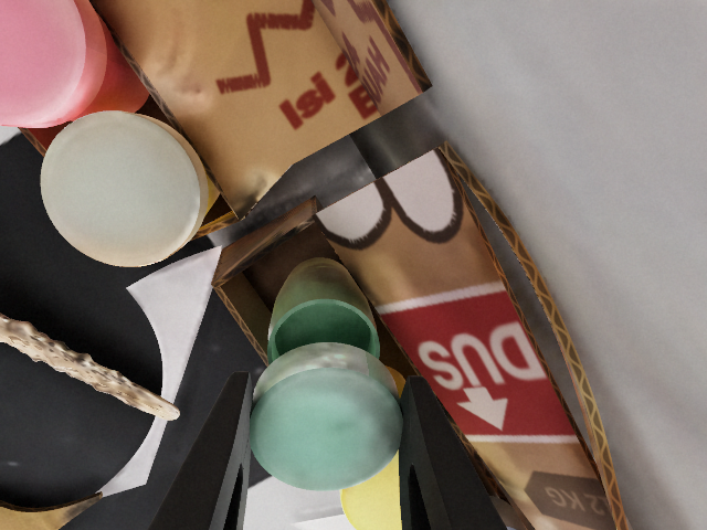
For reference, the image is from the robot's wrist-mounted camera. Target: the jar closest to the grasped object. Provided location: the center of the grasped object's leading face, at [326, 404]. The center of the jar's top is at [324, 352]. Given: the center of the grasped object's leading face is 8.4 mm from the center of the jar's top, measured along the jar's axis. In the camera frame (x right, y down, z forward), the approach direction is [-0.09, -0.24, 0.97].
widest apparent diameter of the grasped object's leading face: 145 px
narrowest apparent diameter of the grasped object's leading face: 118 px
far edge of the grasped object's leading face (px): [330, 460]
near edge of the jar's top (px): [320, 298]
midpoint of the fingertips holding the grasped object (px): [328, 386]
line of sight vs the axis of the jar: 24.4 deg
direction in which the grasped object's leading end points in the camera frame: [-0.07, -0.37, 0.93]
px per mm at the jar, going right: 4.5
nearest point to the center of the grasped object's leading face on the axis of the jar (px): [325, 369]
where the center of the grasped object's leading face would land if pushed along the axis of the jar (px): [324, 384]
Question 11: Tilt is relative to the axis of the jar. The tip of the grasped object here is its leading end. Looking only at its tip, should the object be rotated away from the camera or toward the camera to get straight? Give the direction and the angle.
Away from the camera, 7.9°
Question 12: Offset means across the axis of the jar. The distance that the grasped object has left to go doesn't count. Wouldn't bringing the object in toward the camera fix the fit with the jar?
Yes
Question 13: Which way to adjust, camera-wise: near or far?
Near.
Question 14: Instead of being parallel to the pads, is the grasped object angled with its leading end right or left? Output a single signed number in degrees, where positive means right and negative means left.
-0.5
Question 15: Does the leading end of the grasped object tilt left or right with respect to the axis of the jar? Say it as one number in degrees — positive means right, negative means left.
1.5
